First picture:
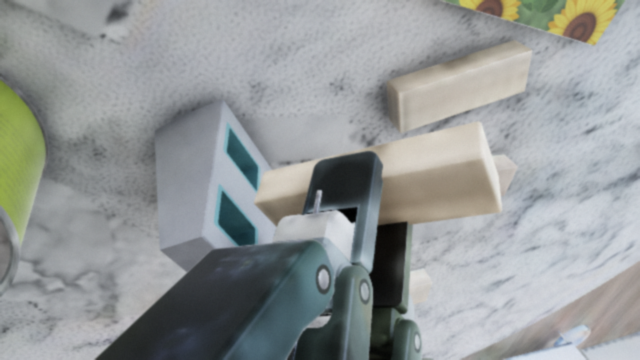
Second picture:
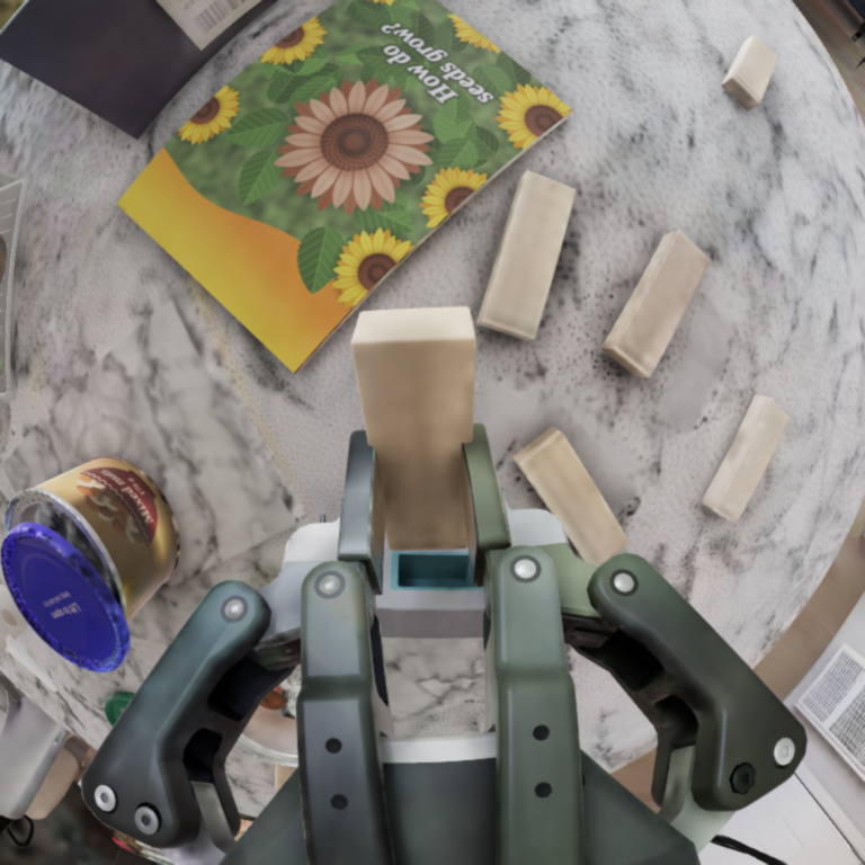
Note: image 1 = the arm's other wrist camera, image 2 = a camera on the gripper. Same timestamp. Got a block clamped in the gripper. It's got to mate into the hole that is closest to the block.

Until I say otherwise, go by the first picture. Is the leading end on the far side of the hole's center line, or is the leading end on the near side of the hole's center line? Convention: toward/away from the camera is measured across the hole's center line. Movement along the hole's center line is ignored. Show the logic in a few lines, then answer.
The first picture: leading end at [276, 207], hole at [238, 226]
The second picture: leading end at [427, 532], hole at [435, 570]
Let g be the gap along the axis, d the offset away from the first picture's camera, and s the offset downward in the first picture
s ≈ -2.4 mm
In the first picture it looks 15.3 mm out along the axis: 0.91 g + 0.42 d = 15.3
In the second picture it looks -3.9 mm across the axis (right is positive): 0.63 d + 0.77 s = -3.9
Solving: g = 18.3 mm, d = -3.3 mm
Final answer: near side
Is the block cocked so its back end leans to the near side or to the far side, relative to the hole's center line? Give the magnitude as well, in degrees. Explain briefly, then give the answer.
If it were straight, the block would be seen about 71° from end-on
It's seen about 56° from end-on
Its back end leans 71 - 56 = 15° to the near side, so its leading end points to the far side
Final answer: 15° to the near side
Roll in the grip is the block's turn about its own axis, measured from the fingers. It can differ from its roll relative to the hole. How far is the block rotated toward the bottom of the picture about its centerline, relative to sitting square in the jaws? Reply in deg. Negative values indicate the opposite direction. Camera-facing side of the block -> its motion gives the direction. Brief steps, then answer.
Across its leading end, its midline runs from [271, 223] to [281, 191]
Square in the fingers, that would run from [272, 224] to [281, 191]
So it's rolled about 2° toward the top of the picture
Final answer: -2
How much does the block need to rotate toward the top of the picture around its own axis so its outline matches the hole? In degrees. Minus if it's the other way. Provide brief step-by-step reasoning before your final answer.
Across its leading end, its midline runs from [271, 223] to [281, 191]
Matched to the hole, that would run from [272, 224] to [281, 191]
So it's rolled about 2° toward the top of the picture
Final answer: -2
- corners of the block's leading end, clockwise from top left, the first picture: [263, 171], [297, 210], [289, 242], [252, 203]
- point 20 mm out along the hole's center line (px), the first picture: [285, 211]
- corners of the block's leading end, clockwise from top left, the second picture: [391, 515], [464, 513], [467, 549], [389, 551]
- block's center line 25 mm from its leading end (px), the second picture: [424, 482]
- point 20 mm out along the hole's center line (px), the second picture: [440, 528]
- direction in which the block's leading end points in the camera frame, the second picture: [0.03, 0.74, 0.67]
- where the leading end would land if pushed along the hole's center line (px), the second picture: [424, 571]
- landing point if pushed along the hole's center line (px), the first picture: [233, 221]
